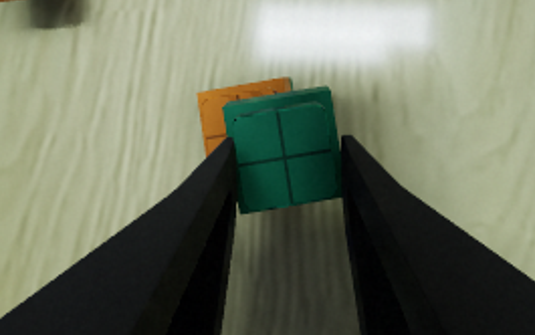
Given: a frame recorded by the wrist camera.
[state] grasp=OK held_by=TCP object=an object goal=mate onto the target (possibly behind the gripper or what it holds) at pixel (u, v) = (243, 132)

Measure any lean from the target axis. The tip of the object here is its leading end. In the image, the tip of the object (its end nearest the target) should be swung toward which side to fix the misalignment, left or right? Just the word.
right
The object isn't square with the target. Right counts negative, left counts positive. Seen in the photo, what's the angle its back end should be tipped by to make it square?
6°
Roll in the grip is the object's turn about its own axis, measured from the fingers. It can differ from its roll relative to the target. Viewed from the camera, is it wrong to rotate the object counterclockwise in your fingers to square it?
Yes
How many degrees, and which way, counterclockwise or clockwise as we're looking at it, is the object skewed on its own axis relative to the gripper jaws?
8 degrees counterclockwise
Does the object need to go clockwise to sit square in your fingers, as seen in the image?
Yes
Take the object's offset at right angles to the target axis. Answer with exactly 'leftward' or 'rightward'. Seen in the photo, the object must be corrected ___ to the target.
leftward
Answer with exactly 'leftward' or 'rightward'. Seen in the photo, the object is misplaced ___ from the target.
rightward
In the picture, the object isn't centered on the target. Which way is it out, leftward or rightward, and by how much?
Rightward, 15.5 mm
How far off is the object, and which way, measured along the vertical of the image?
2.0 mm toward the bottom
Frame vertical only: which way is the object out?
Toward the bottom
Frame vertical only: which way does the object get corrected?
Toward the top
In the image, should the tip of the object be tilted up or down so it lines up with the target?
down
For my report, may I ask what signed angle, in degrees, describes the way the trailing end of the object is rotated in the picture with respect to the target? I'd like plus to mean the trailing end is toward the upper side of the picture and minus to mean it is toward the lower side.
-6°
